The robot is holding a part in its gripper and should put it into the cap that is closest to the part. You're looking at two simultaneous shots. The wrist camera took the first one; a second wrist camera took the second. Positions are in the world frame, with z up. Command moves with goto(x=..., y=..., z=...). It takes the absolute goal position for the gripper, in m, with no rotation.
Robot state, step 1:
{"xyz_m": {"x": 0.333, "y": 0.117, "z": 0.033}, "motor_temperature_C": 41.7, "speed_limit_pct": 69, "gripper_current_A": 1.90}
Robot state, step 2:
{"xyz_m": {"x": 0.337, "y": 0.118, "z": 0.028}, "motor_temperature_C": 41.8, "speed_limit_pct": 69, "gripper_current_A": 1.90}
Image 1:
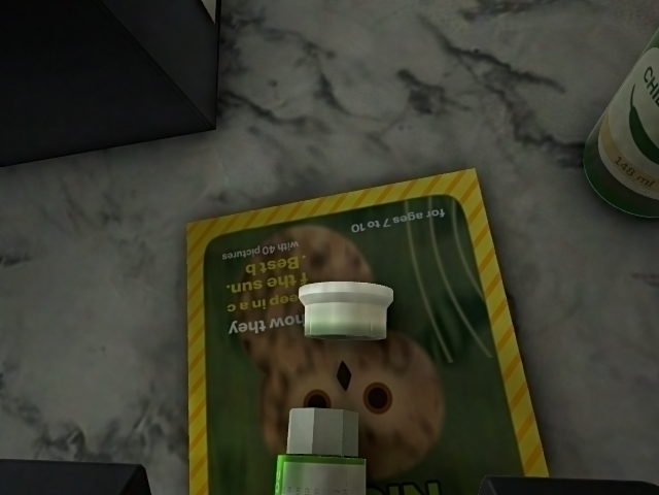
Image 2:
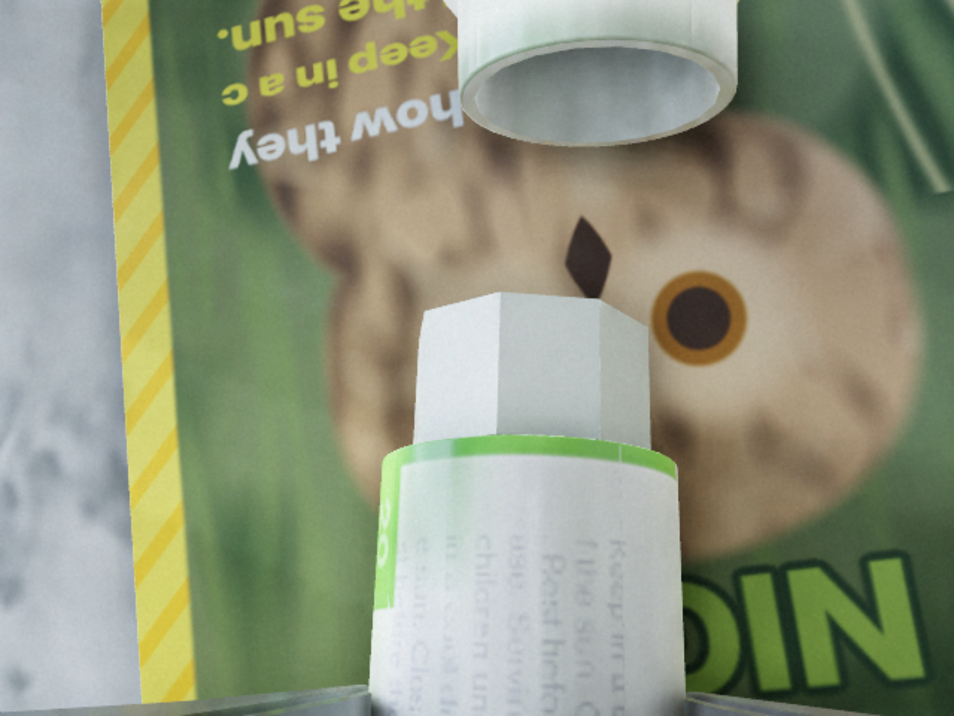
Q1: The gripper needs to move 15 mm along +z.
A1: goto(x=0.337, y=0.118, z=0.043)
